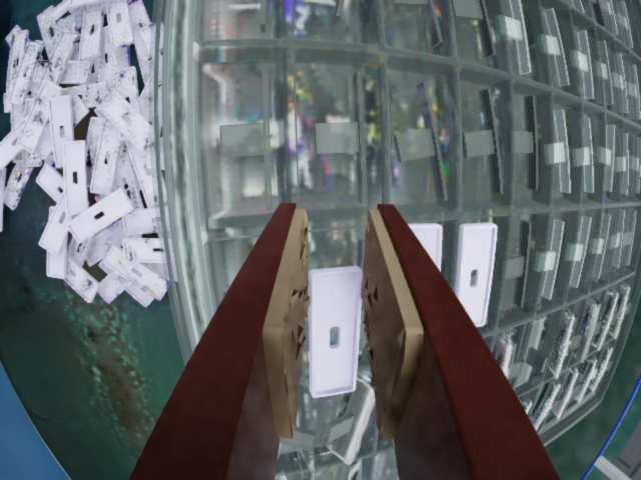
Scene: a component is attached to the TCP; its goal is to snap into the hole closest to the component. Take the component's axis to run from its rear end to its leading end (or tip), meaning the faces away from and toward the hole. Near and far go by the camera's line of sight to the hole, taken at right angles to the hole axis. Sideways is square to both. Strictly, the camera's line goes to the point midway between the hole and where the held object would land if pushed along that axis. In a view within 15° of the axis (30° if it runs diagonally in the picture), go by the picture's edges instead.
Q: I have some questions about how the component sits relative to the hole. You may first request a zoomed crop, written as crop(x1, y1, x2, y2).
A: crop(180, 130, 510, 460)
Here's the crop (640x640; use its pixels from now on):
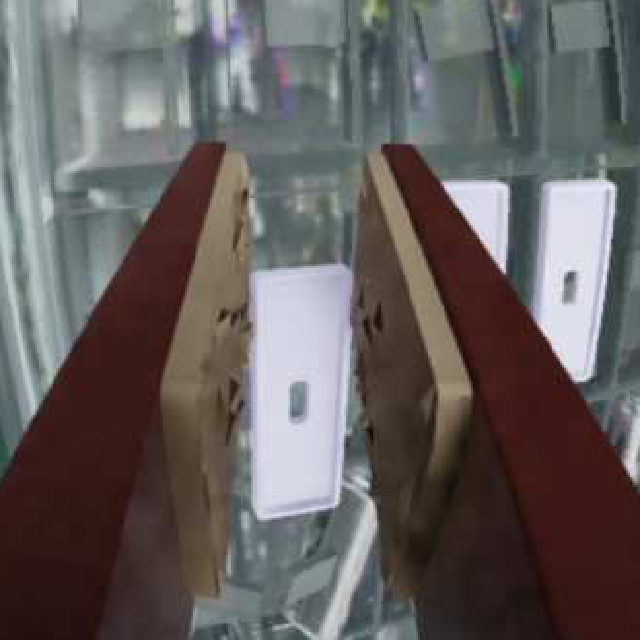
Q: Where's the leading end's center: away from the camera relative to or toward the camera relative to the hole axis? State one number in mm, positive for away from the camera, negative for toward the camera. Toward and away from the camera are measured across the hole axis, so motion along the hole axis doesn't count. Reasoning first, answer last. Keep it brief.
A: Leading end at (295, 396), hole at (320, 342)
Gap along the axis ≈ 4.8 mm
Pushed straight in, it lands at (285, 379)
Its miss has a component of 10.6 px away from the camera
Scale that way ≈ 6.27 px/mm
Offset = 10.6 / 6.27 = 1.7 mm
Final answer: +1.7
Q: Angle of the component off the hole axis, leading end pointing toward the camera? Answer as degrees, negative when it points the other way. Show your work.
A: If it were straight, the component would be seen about 34° from end-on
It's seen about 36° from end-on
Its rear end leans 36 - 34 = 2° away from the camera, so its leading end points toward the camera
Final answer: +2
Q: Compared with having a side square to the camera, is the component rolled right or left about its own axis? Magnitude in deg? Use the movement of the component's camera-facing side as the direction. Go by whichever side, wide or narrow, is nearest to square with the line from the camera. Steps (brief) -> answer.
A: Across its leading end, its midline runs from (249, 402) to (339, 390)
Square to the camera, that would run from (254, 418) to (336, 374)
So it's rolled about 25° right
Final answer: 25° right
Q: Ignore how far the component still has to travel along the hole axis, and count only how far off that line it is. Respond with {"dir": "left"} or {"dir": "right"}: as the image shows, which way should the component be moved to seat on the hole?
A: {"dir": "right"}
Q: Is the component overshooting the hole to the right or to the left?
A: left
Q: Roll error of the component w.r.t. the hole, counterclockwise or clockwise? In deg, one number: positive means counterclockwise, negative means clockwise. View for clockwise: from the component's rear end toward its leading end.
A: -2
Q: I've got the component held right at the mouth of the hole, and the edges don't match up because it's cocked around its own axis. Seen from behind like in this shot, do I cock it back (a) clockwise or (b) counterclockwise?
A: b
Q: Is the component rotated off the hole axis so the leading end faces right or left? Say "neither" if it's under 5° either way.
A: neither
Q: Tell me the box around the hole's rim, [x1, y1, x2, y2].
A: [234, 185, 395, 478]
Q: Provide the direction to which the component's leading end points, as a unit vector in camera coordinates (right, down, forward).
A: [-0.25, -0.26, 0.93]
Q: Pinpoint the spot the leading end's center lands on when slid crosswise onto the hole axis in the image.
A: (332, 358)
